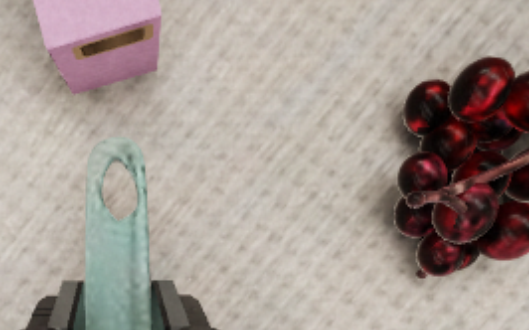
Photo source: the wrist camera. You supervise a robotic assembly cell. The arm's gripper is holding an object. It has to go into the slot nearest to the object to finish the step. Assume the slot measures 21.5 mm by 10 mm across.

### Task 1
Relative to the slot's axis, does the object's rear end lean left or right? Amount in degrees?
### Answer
14.0 degrees left

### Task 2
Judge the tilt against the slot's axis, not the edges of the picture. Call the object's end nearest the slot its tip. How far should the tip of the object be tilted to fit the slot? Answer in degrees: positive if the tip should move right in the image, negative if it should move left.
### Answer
-14.0°

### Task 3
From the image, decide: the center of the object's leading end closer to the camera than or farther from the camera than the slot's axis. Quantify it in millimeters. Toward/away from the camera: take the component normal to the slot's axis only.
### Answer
2.7 mm closer
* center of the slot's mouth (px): (113, 42)
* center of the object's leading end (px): (116, 138)
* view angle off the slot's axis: 70.0 degrees
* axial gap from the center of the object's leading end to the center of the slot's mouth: 30.6 mm
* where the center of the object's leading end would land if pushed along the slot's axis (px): (92, 45)
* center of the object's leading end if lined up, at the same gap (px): (137, 134)
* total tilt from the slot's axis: 14.1 degrees
